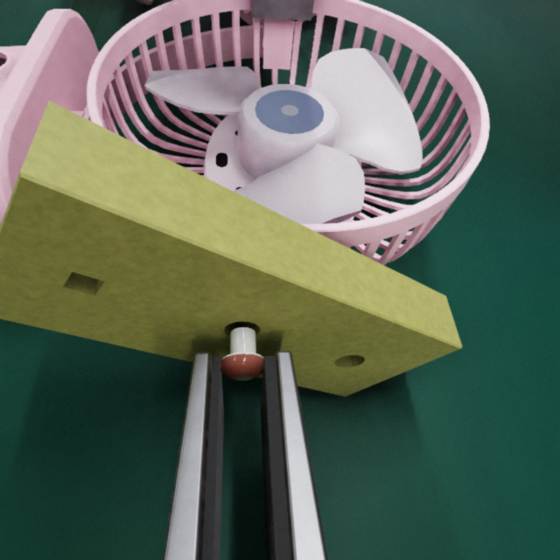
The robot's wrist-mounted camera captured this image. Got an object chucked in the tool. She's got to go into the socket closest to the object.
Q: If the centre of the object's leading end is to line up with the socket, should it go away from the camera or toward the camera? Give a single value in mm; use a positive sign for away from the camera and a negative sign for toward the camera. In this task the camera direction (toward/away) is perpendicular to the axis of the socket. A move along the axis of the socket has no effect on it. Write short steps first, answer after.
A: Leading end at [243, 333], socket at [242, 330]
Gap along the axis ≈ 1.8 mm
Pushed straight in, it lands at [243, 327]
Its miss has a component of 3.1 px toward the camera
Scale that way ≈ 1.68 px/mm
Offset = 3.1 / 1.68 = 1.8 mm
Answer: 1.8

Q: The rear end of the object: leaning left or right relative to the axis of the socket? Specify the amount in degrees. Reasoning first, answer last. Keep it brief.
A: Leading end at [243, 333]
10 mm back along its center line: [243, 367]
If it were straight, that would be at [243, 367]
The difference has a component of 0.0 px left
At about 3.86 px/mm, that's 0.0 / 3.86 = 0.0 mm
Its rear end leans asin(0.0 / 10) = 0° that way
Answer: 0°
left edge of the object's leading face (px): [230, 333]
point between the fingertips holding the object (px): [243, 386]
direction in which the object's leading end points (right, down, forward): [-0.06, -0.83, 0.56]
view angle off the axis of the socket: 63°
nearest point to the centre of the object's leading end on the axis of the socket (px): [242, 336]
